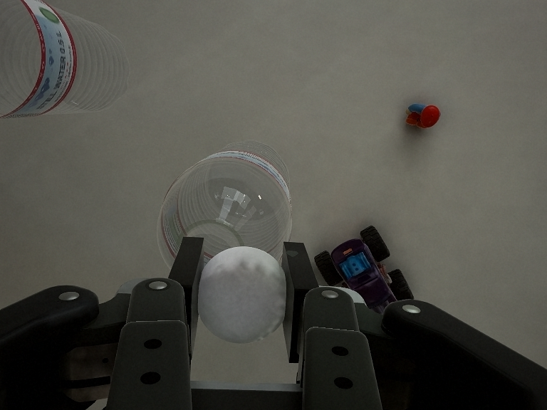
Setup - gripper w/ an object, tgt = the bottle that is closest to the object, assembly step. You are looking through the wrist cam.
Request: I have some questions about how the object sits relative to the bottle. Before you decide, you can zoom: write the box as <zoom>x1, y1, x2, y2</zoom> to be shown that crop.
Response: <zoom>70, 140, 340, 410</zoom>
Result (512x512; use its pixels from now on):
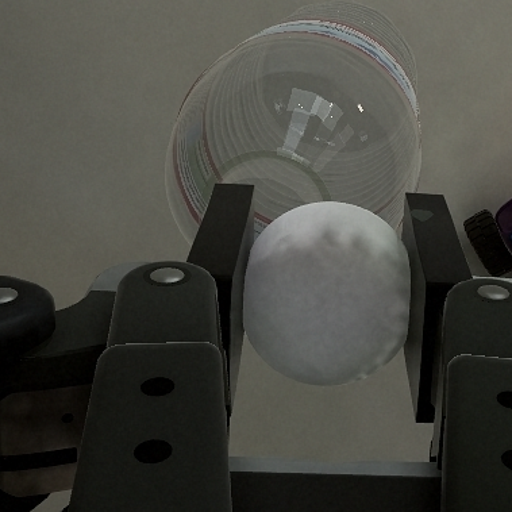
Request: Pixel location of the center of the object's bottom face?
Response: x=328, y=281
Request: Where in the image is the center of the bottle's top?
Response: x=258, y=233
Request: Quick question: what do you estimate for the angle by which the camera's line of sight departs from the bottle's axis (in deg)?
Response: 22
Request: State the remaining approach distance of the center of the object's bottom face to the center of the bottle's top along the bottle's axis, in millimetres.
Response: 21.7 mm
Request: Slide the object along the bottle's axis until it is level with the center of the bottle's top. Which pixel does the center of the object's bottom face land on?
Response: x=338, y=236
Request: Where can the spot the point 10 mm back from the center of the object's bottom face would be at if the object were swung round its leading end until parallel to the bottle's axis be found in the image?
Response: x=323, y=306
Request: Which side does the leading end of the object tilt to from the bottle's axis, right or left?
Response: Left
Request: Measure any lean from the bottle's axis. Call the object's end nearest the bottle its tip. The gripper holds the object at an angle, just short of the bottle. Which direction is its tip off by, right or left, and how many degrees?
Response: Left, 4 degrees
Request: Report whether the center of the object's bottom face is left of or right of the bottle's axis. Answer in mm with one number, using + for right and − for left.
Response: 14.7
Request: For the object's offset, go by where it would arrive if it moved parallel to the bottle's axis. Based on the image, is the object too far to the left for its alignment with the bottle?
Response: No
